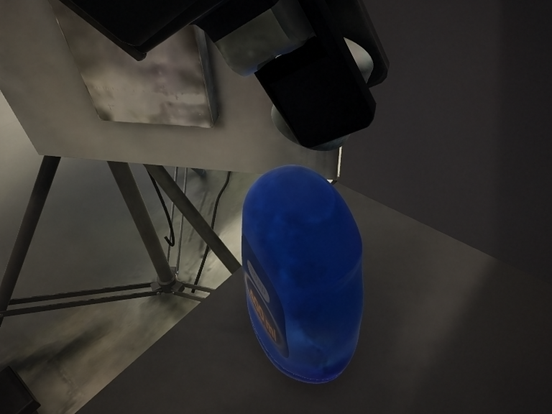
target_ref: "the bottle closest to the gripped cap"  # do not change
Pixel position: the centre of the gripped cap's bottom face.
[309, 123]

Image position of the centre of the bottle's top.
[295, 182]

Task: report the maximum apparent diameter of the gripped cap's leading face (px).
81

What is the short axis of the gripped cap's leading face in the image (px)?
47

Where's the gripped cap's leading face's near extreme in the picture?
[309, 150]

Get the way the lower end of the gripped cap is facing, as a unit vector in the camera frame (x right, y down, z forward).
[-0.28, 0.62, 0.74]

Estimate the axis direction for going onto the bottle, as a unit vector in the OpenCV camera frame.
[0.05, 0.70, 0.71]

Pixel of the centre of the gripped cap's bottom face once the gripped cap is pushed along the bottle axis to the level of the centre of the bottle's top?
[308, 186]

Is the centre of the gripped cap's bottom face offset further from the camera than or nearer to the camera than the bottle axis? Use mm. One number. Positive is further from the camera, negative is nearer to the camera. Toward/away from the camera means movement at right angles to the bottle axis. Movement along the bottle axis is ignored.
-2.5

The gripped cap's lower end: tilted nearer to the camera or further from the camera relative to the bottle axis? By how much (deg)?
3 degrees further

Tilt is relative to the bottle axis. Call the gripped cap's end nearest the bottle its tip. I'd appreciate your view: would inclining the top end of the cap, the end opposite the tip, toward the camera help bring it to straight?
No
